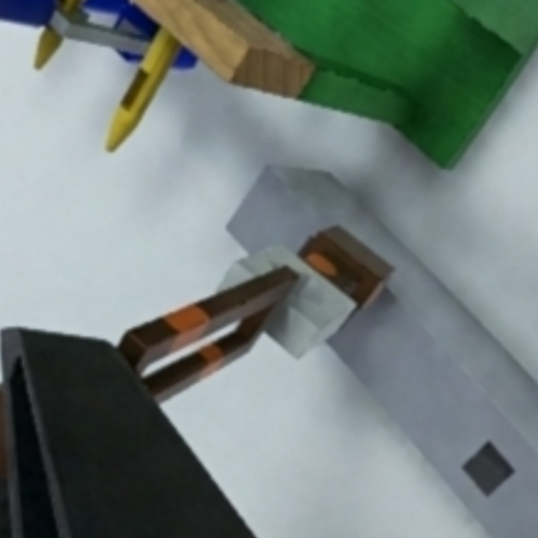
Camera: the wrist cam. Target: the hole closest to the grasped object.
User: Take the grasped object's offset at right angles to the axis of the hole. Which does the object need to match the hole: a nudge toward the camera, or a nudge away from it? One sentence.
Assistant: It needs a nudge away from the camera.
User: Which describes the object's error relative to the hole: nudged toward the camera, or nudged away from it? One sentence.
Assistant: It's nudged toward the camera.
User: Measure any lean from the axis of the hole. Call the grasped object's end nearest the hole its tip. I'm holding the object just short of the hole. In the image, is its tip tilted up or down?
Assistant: Up
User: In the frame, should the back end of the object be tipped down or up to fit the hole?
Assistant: up
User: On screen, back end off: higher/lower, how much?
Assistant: Lower, 8°
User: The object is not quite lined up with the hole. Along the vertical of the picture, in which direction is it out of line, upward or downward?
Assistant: Upward
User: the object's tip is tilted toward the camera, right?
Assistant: no
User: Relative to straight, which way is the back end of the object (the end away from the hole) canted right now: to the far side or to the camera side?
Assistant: Camera side
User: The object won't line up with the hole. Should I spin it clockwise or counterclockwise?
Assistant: Spin it 4° clockwise.
